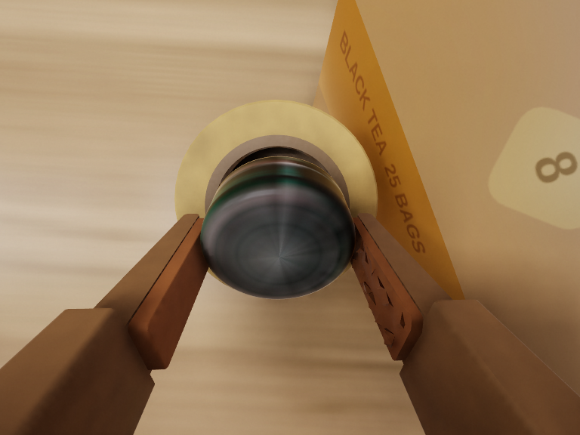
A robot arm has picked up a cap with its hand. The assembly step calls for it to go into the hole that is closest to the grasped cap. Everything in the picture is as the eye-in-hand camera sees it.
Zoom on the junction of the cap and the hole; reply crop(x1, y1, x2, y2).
crop(170, 80, 390, 300)
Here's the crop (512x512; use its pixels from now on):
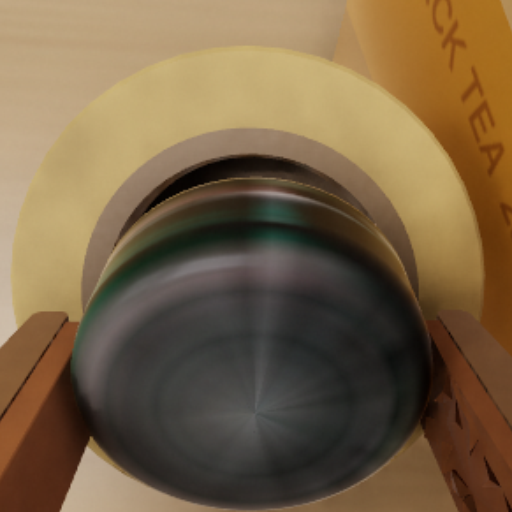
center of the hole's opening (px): (252, 306)
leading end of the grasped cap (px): (256, 325)
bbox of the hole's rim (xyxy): [105, 153, 395, 437]
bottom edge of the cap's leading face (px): (258, 431)
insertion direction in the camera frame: [-0.04, -0.26, 0.96]
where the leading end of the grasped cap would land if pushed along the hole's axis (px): (256, 309)
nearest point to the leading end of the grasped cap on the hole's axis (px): (251, 321)

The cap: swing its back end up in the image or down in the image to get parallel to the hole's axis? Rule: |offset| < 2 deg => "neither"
up

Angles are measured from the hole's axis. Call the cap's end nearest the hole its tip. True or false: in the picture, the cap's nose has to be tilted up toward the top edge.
False
